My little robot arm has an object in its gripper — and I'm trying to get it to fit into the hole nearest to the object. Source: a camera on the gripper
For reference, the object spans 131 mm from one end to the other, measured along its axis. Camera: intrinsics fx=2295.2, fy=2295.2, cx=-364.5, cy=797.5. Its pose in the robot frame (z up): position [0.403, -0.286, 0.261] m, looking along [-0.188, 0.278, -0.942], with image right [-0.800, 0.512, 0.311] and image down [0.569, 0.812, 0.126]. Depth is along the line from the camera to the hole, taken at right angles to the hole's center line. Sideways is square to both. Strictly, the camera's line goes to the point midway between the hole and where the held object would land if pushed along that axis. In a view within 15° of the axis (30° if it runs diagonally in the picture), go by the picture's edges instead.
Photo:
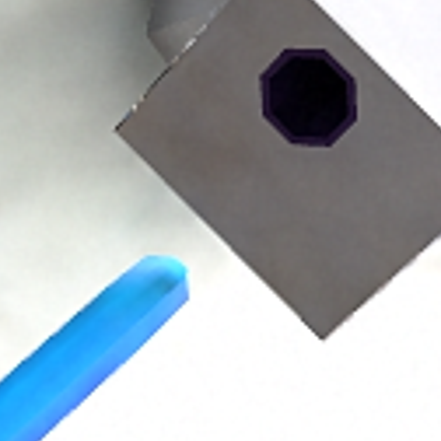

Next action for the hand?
Move the object 3 mm toward the top of the picture. Then guide it straight in.
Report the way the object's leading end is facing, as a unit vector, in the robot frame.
[-0.91, 0.01, -0.41]
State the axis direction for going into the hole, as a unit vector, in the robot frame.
[-0.91, 0.00, -0.41]
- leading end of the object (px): (173, 272)
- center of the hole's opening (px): (308, 97)
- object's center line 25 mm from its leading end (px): (26, 405)
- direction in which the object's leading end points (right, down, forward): [0.61, -0.56, 0.56]
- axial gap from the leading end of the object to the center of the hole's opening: 31 mm
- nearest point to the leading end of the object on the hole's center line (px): (149, 241)
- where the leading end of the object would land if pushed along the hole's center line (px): (329, 126)
